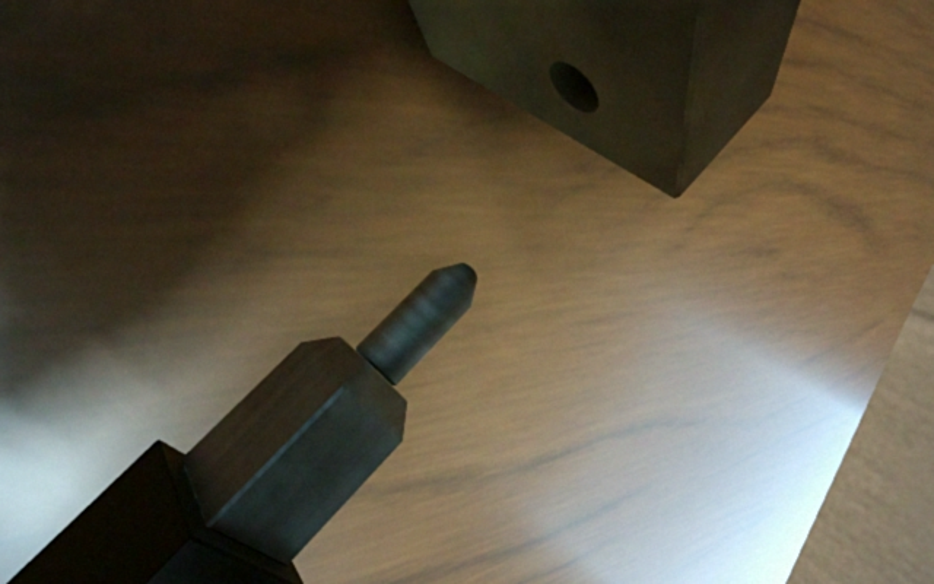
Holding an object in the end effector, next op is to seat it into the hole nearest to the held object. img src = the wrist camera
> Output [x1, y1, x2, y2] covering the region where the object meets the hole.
[200, 0, 710, 510]
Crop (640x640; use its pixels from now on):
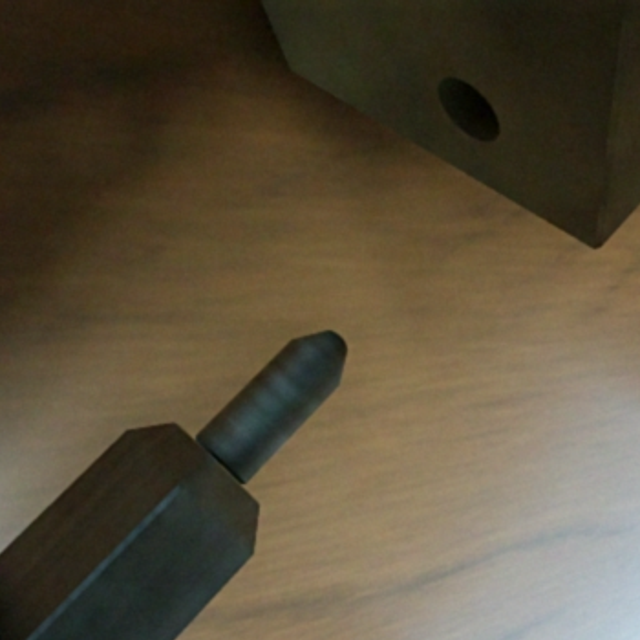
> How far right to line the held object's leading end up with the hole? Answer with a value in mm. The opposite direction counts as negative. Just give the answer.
-5.2
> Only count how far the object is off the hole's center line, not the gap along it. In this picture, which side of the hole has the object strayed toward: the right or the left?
It has strayed toward the right.
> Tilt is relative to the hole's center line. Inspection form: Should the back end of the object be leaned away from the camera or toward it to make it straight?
The back end should be leaned 6° away from the camera.
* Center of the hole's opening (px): (468, 110)
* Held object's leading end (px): (339, 338)
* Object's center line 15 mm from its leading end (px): (209, 472)
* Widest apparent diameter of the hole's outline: 80 px
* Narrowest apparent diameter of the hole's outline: 39 px
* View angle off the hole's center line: 63°
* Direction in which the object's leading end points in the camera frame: [0.68, -0.70, 0.22]
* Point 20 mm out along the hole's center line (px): (310, 277)
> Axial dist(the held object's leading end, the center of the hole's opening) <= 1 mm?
No
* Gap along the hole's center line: 22.1 mm
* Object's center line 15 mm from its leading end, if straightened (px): (212, 473)
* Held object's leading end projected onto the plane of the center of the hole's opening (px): (514, 150)
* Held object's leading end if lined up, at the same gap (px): (292, 295)
